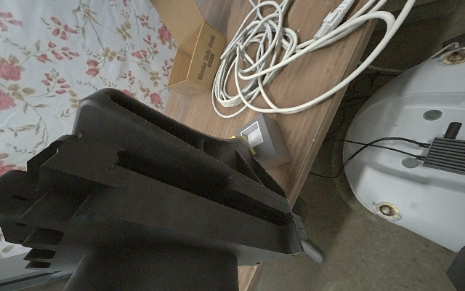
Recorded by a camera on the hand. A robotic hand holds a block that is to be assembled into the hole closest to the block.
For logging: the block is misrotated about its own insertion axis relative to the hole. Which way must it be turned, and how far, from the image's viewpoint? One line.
clockwise 9 degrees
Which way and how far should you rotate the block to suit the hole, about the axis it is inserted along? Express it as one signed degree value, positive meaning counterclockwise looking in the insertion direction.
-9°
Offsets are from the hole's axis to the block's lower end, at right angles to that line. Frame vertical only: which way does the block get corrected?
Toward the top
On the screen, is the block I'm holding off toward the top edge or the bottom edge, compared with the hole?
bottom
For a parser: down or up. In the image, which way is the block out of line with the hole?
down
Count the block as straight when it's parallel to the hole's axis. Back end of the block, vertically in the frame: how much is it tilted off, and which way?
9°, down
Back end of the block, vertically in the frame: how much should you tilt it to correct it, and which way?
9°, up
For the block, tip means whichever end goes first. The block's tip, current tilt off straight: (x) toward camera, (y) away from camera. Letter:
y
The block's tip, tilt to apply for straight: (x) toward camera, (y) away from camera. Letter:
x
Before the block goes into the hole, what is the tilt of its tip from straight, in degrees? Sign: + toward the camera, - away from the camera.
-20°
